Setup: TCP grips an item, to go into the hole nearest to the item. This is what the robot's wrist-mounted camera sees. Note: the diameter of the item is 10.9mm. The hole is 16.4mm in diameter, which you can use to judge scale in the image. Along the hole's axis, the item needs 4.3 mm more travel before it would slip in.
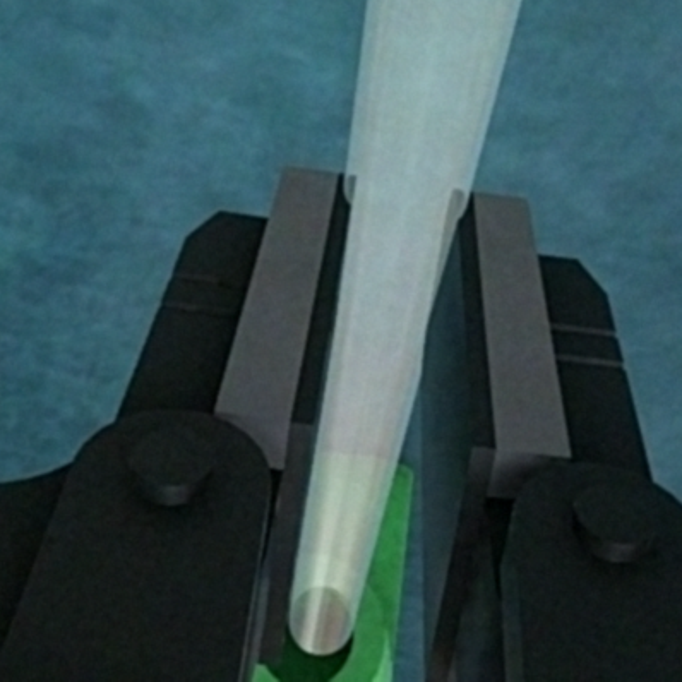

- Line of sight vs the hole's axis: 12.8°
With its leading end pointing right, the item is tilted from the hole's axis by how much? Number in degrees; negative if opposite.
-7.4
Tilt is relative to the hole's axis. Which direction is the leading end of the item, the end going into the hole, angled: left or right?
left
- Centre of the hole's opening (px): [305, 635]
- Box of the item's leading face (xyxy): [289, 586, 353, 654]
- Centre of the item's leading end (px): [321, 620]
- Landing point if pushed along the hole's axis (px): [323, 625]
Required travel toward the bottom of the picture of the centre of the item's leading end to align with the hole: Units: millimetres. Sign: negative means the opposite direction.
+2
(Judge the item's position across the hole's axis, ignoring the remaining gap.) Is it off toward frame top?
Yes
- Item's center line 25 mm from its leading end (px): [330, 576]
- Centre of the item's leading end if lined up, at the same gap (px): [303, 630]
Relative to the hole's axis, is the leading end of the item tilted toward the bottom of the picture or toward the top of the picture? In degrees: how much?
2.3° down
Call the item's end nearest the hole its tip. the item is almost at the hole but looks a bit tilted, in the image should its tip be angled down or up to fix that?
its tip should be angled up.
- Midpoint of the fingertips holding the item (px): [388, 309]
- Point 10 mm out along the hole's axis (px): [300, 622]
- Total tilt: 7.7°
